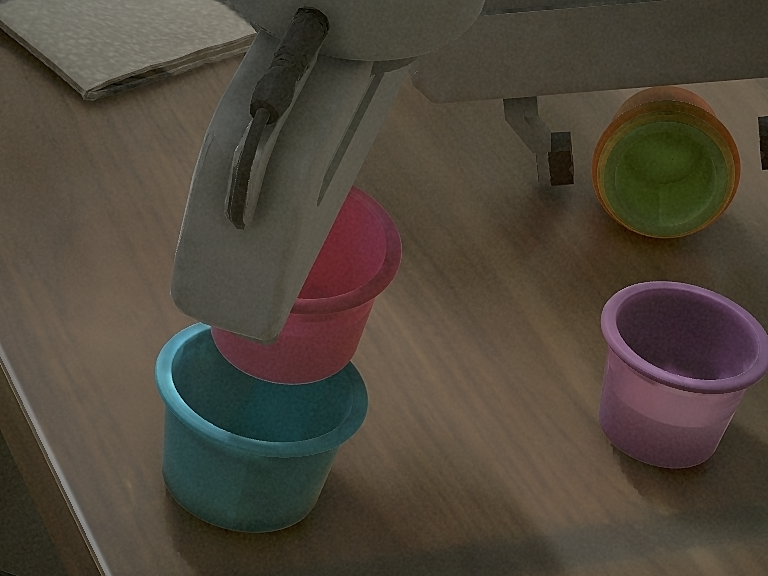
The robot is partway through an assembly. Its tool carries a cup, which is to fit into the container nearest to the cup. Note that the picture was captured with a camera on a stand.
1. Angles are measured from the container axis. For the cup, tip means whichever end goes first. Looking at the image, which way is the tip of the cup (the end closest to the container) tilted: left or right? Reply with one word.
right
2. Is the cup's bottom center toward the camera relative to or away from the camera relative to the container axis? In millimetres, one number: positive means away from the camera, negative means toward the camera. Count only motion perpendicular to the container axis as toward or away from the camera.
+20.8
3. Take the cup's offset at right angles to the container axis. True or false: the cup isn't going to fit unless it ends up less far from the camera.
True
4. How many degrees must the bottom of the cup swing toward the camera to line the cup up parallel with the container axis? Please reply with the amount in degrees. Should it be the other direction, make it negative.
+8
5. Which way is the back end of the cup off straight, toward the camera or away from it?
Toward the camera, by 8°.
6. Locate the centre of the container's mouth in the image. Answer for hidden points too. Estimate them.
(263, 381)
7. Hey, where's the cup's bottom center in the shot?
(284, 332)
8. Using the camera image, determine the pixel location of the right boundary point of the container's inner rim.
(353, 402)
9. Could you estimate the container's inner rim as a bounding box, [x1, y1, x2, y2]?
[172, 323, 353, 441]
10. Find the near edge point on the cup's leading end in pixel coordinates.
(272, 384)
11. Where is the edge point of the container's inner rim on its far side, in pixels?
(276, 327)
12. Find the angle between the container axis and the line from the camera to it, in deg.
52
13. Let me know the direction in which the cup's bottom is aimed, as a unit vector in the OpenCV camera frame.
[-0.13, 0.72, 0.68]
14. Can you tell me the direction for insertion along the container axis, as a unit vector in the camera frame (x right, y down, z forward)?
[-0.20, 0.79, 0.58]
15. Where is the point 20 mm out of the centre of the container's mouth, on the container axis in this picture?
(273, 336)
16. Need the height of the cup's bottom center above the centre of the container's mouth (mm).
6.9
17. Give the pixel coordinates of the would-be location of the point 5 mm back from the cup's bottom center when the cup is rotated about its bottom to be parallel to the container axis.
(286, 321)
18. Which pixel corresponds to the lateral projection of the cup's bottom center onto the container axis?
(266, 365)
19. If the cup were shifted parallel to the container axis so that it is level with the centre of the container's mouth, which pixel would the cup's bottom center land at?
(280, 348)
